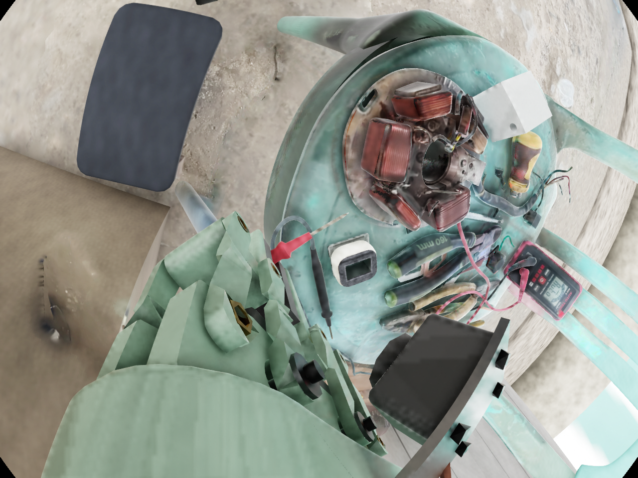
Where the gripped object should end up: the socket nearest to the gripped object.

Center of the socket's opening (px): (513, 127)
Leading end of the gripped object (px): (349, 212)
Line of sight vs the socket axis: 40.5 deg
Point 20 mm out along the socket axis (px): (499, 136)
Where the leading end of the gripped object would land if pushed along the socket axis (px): (511, 118)
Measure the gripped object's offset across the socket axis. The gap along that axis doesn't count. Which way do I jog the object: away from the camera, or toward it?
away
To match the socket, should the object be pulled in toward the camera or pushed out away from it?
Pushed out
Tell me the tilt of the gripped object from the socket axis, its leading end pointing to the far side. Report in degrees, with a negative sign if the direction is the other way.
-1.4
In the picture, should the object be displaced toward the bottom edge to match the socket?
Yes
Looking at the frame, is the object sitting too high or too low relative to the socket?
Too high
